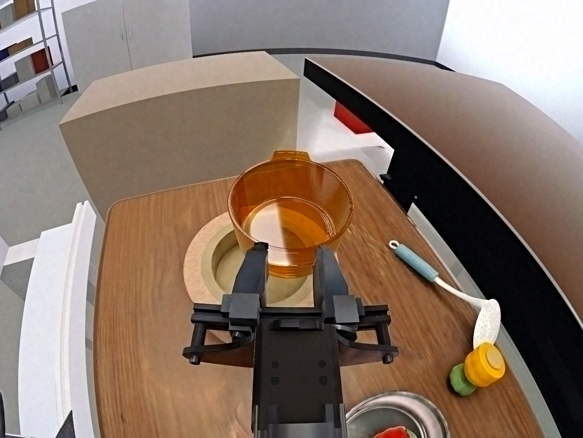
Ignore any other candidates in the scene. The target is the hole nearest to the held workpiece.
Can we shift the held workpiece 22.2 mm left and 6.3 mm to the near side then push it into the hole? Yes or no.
No. Swing the held workpiece's top 5° to the far side, pivoting on its bottom. Then make that move, and push it straight in.
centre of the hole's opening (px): (260, 259)
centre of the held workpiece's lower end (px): (288, 233)
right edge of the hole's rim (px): (310, 260)
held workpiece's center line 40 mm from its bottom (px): (291, 197)
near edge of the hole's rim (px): (258, 304)
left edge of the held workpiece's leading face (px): (238, 232)
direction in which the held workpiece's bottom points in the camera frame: [-0.05, 0.62, 0.78]
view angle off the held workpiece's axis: 36°
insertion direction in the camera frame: [-0.06, 0.69, 0.73]
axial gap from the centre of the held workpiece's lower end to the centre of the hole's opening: 27.1 mm
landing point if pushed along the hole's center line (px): (287, 254)
